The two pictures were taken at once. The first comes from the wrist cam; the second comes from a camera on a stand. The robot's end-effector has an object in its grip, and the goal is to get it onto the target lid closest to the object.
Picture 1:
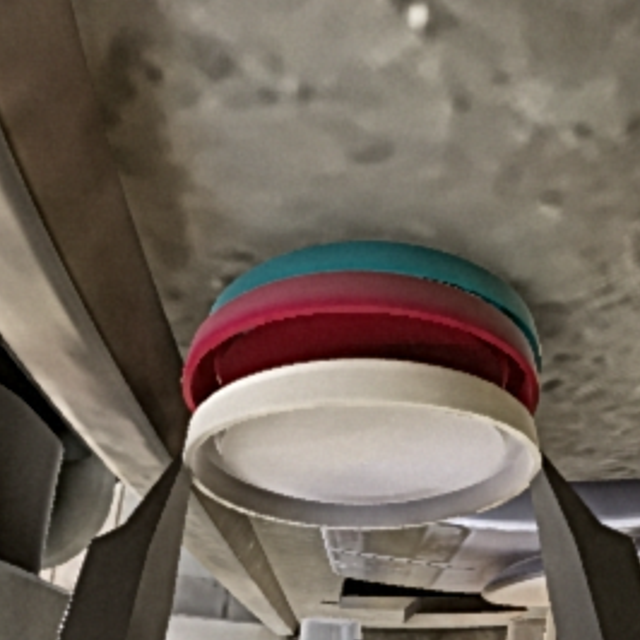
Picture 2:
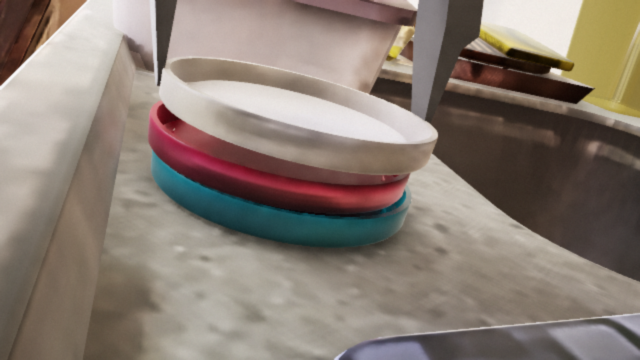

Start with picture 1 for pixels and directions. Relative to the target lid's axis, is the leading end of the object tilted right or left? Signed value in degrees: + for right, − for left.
-1
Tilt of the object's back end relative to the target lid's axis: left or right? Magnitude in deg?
1° right
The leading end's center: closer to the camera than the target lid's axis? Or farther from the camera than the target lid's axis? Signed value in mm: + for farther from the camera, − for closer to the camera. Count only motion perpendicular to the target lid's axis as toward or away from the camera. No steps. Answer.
7.6
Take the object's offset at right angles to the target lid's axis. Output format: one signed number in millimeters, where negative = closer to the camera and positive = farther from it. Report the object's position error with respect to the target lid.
7.6
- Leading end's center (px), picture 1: (362, 448)
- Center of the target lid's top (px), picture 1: (360, 413)
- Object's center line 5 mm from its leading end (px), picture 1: (362, 467)
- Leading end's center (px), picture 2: (296, 124)
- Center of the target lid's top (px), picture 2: (284, 133)
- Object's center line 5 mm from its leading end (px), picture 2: (300, 108)
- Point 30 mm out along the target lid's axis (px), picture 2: (306, 37)
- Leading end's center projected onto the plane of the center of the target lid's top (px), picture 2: (292, 141)
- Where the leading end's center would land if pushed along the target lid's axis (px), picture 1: (362, 427)
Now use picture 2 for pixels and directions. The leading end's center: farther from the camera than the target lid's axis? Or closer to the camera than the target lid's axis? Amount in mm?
7.0 mm closer
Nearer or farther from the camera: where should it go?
farther
